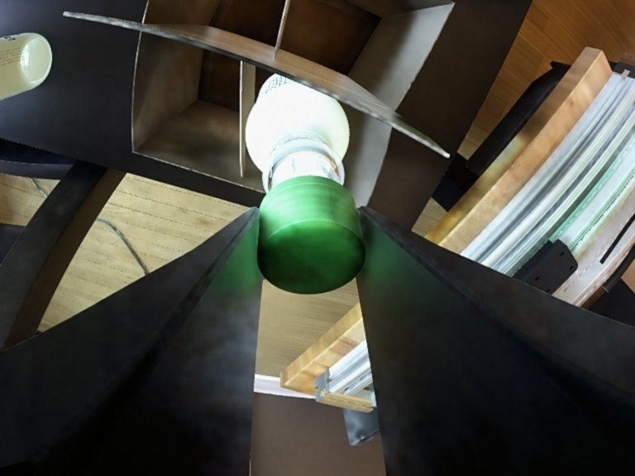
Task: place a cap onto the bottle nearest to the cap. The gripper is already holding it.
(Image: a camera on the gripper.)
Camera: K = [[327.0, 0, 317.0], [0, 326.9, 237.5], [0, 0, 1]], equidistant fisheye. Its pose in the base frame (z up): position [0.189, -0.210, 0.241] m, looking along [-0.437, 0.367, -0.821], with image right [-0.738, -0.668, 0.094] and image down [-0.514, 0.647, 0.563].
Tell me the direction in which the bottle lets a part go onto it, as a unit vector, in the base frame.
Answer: [0.00, 0.00, -1.00]
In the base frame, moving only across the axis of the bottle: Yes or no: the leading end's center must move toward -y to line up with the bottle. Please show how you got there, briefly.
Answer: Move to the right ≈ 0.3 mm, along [-0.67, -0.75, 0.00]
Move away from the viewer ≈ -0.7 mm, along [-0.75, 0.67, 0.00]
y: 0.3 × -0.75 + -0.7 × 0.67 = -0.7 mm
So: Yes
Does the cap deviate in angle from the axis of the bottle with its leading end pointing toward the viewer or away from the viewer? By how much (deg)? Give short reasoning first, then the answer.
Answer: If it were straight, the cap would be seen about 31° from end-on
It's seen about 39° from end-on
Its rear end leans 39 - 31 = 8° away from the viewer, so its leading end points toward the viewer
So: Toward, 8 deg
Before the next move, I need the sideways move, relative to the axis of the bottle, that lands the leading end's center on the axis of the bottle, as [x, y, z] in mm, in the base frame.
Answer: [0.3, -0.7, 0.0]
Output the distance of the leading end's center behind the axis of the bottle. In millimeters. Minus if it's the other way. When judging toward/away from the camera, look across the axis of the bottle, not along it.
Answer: 0.7
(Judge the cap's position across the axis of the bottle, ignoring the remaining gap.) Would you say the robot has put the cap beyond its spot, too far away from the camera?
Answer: Yes
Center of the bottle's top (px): (307, 205)
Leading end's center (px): (308, 216)
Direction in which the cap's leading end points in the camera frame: [-0.08, -0.68, 0.73]
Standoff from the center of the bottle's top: 4.8 mm
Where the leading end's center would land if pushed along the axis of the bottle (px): (306, 207)
